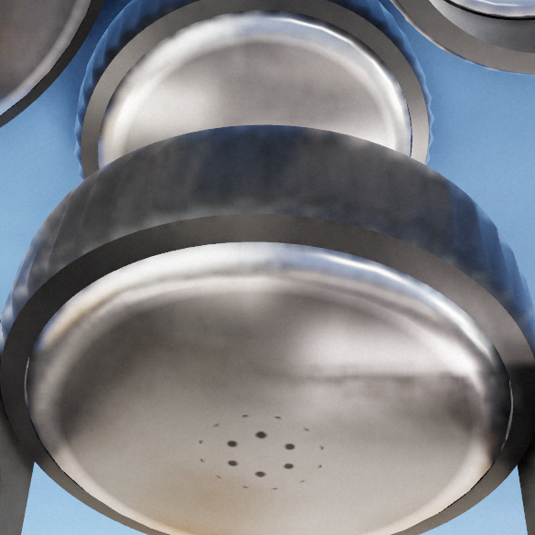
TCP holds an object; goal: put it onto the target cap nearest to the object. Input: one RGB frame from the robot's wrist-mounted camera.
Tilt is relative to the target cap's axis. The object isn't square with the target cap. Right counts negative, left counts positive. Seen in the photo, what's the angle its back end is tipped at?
6°

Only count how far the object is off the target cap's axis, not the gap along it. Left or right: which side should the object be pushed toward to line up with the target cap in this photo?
right

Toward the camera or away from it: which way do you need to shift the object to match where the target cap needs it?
Away
